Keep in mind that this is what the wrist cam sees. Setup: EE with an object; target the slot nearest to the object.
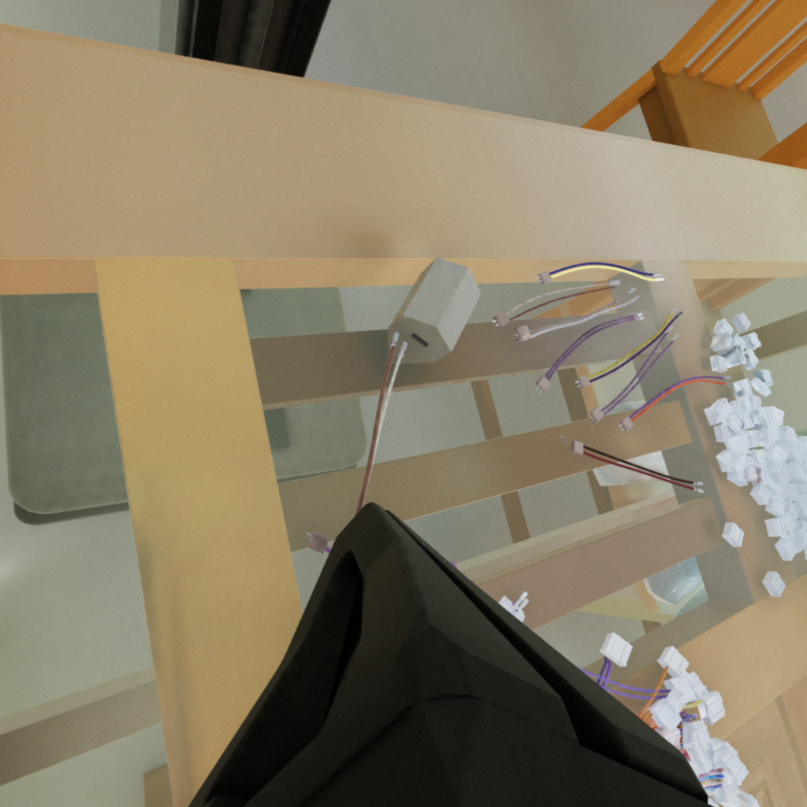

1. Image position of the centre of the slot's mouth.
(419, 340)
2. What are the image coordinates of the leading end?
(401, 337)
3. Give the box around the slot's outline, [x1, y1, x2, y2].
[410, 332, 428, 347]
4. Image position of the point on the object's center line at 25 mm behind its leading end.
(387, 388)
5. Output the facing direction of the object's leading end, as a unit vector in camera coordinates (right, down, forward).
[0.17, -0.73, 0.66]
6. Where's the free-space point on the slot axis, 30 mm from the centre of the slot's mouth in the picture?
(382, 407)
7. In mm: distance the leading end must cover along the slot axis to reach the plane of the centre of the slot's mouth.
3.7 mm
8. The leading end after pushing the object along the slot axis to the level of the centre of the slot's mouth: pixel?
(405, 329)
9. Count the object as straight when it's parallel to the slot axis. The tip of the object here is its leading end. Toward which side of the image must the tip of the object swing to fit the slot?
Right
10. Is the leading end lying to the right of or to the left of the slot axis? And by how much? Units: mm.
5.9 mm left
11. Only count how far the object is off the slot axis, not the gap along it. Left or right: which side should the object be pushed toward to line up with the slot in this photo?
right
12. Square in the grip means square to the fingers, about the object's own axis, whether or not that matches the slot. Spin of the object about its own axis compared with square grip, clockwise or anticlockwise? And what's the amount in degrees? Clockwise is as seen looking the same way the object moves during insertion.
12° clockwise
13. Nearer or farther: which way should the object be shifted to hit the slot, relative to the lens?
Farther
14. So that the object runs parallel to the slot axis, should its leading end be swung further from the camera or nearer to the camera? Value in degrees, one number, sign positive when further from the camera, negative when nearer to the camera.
-17
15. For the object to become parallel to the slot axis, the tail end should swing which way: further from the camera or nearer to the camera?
further
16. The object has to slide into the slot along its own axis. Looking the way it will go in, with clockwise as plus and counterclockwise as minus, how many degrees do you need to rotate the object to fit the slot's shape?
-17°
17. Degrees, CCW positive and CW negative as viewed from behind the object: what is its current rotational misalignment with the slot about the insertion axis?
-17°
